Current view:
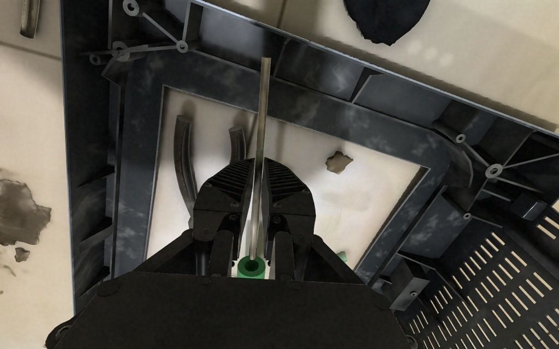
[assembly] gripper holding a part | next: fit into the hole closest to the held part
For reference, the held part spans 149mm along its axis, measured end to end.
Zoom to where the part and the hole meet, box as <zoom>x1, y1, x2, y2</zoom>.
<zoom>200, 190, 300, 290</zoom>
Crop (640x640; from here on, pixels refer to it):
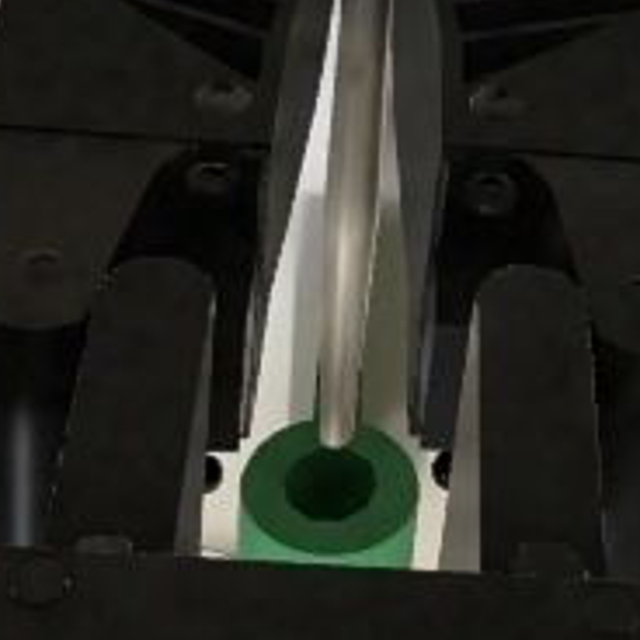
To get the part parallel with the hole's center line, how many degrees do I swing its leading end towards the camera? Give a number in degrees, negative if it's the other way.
0
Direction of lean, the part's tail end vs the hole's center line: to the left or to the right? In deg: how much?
0°
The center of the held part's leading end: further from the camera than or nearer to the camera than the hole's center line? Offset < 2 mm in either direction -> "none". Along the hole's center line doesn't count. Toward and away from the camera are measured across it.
further
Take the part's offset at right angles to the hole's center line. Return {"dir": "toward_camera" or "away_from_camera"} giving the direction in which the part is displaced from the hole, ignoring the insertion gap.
{"dir": "away_from_camera"}
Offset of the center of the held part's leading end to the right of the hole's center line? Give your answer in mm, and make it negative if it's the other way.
0
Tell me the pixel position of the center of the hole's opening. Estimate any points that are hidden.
[330, 483]
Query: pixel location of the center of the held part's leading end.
[335, 435]
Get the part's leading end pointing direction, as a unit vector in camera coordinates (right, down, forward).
[-0.10, 0.87, 0.48]
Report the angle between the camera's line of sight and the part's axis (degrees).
44
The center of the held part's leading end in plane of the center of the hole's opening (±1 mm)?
yes
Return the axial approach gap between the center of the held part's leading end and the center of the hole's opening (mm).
1
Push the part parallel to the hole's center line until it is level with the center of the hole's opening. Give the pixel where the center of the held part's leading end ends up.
[335, 438]
